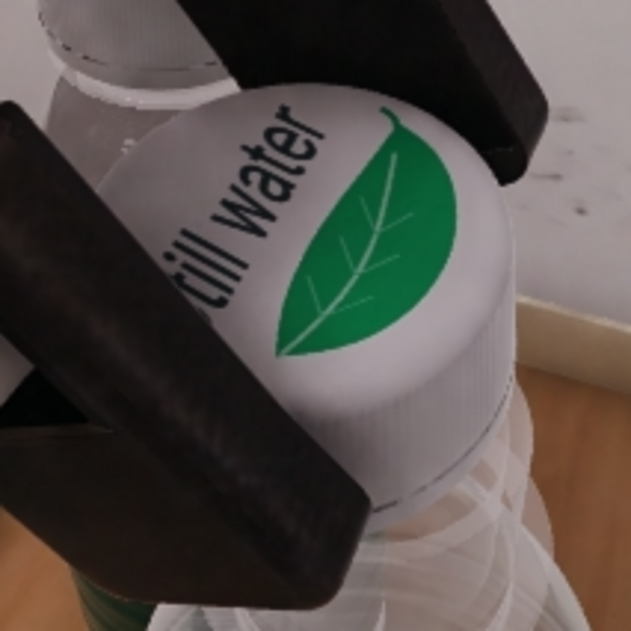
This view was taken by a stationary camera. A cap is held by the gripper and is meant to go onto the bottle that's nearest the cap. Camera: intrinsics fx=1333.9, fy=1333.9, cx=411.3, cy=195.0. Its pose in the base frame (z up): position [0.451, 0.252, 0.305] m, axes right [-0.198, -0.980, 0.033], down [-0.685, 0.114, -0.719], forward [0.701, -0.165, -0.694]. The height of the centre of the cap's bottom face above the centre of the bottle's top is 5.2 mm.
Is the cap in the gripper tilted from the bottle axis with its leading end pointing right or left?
Right
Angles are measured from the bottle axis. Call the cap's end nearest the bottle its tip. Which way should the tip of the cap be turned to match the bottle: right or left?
Left
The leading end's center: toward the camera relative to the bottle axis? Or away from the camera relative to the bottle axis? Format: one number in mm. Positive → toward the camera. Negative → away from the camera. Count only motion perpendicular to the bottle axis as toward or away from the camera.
-2.5
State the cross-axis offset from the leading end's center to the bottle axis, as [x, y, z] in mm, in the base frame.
[-3.4, -4.9, 0.0]
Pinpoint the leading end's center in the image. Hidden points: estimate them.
[309, 359]
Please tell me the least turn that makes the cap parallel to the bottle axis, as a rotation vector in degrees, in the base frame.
[4, 3, 0]
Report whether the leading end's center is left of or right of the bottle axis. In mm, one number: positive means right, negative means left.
-5.4
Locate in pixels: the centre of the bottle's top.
[376, 424]
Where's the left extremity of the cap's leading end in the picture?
[102, 368]
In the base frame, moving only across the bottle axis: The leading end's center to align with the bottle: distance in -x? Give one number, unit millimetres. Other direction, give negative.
3.4
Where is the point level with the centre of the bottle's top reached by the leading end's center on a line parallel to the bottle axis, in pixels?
[310, 399]
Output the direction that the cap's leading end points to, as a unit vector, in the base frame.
[0.05, -0.06, -1.00]
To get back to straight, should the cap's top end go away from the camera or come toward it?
Away
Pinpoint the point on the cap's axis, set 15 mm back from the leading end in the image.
[293, 236]
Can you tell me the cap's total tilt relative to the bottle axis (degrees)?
4.6 degrees
